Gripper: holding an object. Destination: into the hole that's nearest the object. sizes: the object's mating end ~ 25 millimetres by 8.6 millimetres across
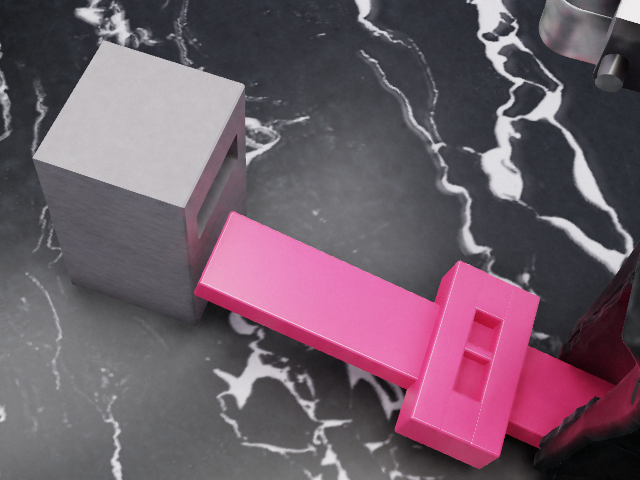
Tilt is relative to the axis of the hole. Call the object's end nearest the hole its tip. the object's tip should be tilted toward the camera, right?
no
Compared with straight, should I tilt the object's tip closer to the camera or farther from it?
Farther from the camera.
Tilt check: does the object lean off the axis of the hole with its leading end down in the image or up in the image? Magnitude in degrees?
6 degrees up
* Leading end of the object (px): (212, 251)
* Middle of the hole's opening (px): (218, 186)
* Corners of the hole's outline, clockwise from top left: (237, 132), (237, 159), (198, 240), (196, 215)
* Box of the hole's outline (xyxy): [196, 132, 237, 240]
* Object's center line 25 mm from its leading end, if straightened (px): (296, 280)
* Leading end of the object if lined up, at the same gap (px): (233, 191)
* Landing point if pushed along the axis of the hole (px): (196, 246)
